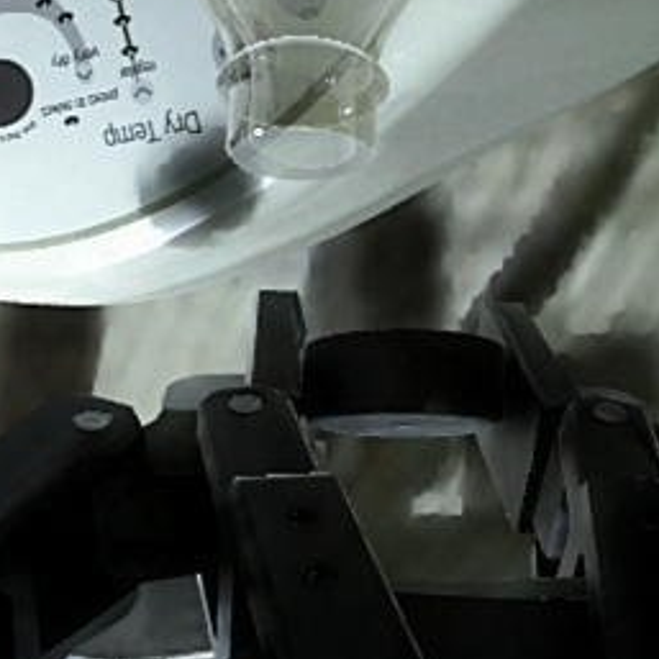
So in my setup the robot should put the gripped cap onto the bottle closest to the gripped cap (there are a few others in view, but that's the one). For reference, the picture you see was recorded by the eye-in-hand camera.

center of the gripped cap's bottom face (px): [404, 349]
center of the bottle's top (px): [301, 155]
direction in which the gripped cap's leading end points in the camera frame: [0.04, -0.94, 0.34]
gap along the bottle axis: 32.7 mm
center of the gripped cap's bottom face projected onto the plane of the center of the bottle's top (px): [400, 149]
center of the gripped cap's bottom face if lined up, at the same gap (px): [298, 353]
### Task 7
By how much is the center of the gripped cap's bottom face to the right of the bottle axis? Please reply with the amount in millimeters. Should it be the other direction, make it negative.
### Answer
16.1
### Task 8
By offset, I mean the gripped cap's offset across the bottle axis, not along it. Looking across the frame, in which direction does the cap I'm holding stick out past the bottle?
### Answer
To the right.
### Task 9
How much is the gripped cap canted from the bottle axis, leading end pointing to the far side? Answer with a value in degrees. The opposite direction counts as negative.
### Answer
0
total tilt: 1°
